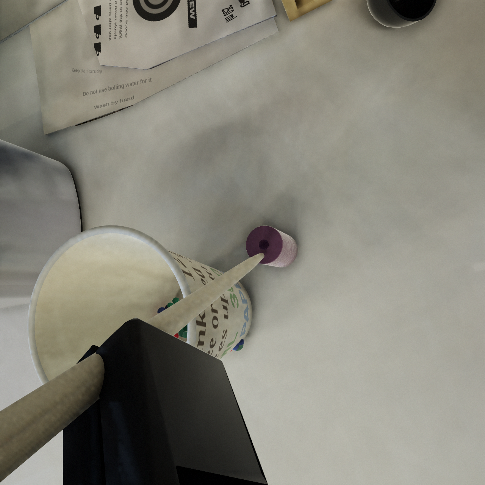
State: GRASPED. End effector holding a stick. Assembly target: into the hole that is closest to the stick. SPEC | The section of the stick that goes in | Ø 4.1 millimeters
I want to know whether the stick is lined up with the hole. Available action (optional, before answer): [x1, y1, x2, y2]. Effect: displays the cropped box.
[220, 210, 320, 310]
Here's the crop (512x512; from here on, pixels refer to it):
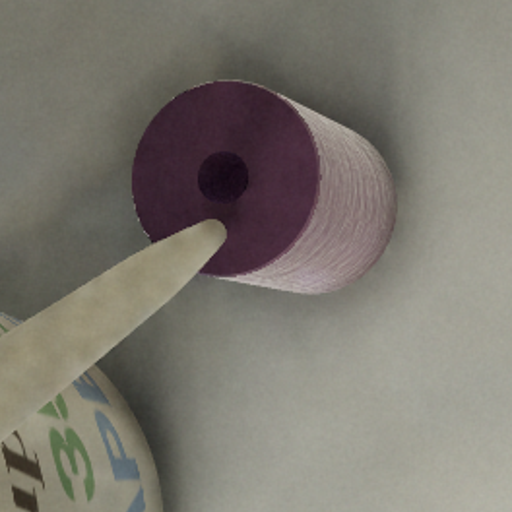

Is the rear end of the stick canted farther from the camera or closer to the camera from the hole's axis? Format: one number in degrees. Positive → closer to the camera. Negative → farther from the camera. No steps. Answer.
13.4

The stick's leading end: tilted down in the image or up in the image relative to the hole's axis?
up

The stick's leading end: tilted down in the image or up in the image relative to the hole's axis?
up

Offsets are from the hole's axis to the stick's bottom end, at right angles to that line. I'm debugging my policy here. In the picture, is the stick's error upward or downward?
Downward

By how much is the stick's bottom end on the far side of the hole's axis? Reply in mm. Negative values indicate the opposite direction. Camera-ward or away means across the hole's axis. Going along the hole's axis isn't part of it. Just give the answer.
-1.7

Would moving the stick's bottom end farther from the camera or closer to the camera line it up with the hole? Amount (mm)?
farther, 1.7 mm
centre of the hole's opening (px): (223, 177)
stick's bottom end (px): (212, 233)
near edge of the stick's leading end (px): (226, 237)
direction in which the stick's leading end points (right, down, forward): [0.17, -0.06, 0.98]
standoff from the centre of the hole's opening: 3.2 mm
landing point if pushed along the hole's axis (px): (221, 235)
